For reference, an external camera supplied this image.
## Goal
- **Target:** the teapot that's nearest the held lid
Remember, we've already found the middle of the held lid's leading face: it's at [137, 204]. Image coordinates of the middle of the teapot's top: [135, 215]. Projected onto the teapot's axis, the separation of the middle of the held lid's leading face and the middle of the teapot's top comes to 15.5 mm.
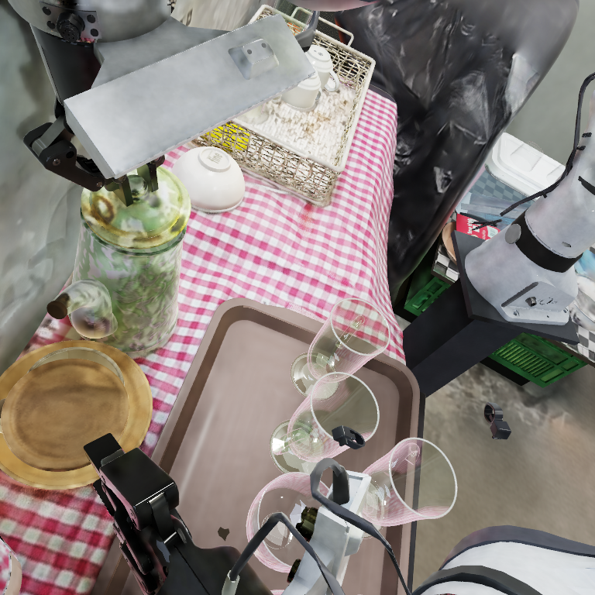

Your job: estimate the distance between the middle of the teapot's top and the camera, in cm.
48.5 cm

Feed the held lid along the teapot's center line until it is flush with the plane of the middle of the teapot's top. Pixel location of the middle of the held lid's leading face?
[136, 215]

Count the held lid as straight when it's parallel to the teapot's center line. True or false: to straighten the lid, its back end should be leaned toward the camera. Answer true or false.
false

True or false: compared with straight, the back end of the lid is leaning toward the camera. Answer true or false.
true

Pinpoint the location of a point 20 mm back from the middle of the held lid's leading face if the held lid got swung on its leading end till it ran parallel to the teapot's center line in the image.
[139, 189]

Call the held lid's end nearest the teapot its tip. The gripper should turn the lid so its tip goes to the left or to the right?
So the tip goes to the left.

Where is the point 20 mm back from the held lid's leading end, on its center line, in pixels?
[135, 191]

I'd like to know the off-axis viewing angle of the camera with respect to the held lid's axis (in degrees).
34

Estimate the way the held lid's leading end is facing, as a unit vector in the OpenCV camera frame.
[-0.21, 0.38, 0.90]

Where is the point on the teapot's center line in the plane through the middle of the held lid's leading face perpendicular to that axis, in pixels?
[137, 204]
